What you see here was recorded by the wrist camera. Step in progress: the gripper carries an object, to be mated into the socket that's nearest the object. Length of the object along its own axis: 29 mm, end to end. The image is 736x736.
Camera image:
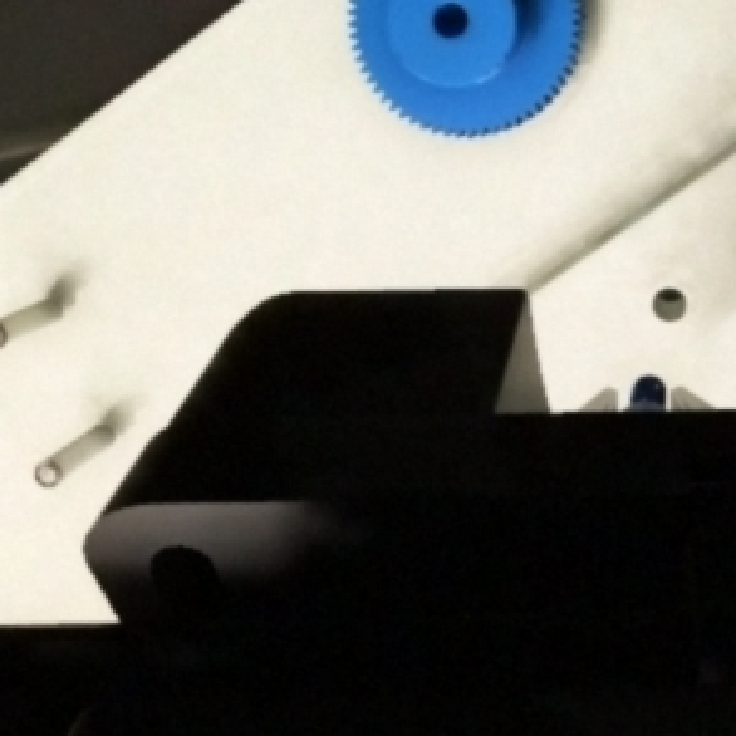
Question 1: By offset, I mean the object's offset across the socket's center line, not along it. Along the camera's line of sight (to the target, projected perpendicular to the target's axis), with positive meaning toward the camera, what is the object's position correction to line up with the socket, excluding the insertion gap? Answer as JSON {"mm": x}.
{"mm": 13.7}
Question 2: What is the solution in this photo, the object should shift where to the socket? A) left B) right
B
